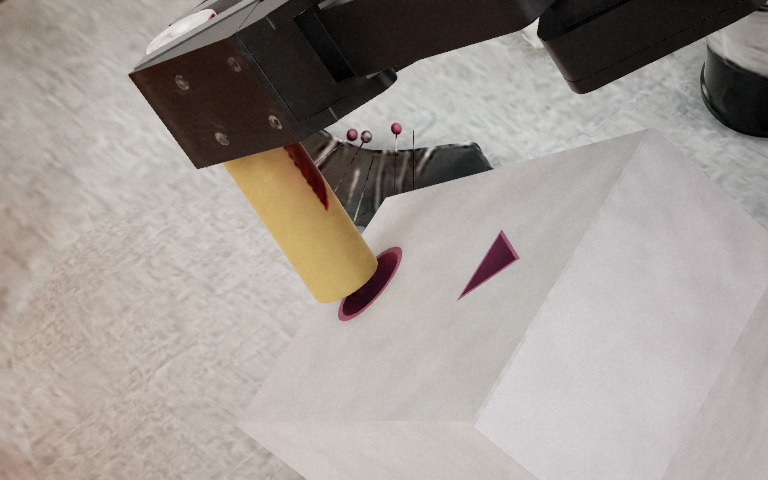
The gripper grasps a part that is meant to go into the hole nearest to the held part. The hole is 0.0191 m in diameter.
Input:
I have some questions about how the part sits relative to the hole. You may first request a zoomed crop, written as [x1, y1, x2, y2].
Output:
[150, 90, 450, 390]
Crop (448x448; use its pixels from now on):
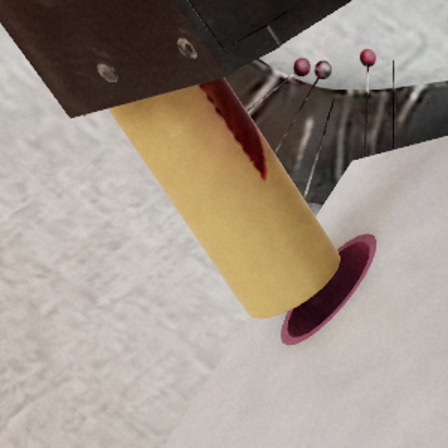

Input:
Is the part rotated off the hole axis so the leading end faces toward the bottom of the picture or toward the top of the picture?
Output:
Down

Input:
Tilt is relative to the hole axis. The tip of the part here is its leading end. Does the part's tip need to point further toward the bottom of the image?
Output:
No

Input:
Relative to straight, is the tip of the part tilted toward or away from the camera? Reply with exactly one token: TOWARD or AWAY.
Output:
AWAY

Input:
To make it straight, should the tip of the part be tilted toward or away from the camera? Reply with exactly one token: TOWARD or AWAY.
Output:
TOWARD

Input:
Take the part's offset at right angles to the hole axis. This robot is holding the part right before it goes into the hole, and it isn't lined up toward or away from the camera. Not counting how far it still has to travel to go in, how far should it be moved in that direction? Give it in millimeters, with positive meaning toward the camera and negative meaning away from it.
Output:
-1.2 mm

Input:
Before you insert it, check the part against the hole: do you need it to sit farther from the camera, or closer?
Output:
Farther

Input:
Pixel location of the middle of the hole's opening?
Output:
[328, 288]

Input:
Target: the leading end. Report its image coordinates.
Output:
[294, 284]

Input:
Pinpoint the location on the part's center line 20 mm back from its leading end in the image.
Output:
[226, 184]

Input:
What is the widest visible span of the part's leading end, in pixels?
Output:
110 px

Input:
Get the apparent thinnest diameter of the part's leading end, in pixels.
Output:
41 px

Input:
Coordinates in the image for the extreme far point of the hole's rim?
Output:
[313, 277]

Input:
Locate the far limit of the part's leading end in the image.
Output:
[279, 270]

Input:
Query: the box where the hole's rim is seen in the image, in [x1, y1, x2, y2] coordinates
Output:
[287, 241, 369, 337]

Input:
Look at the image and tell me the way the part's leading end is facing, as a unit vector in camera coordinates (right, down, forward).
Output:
[0.51, 0.78, 0.37]

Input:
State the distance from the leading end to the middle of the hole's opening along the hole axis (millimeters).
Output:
5.2 mm

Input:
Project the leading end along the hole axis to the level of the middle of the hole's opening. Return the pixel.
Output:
[318, 304]

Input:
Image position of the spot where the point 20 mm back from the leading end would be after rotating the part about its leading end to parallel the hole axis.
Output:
[198, 206]
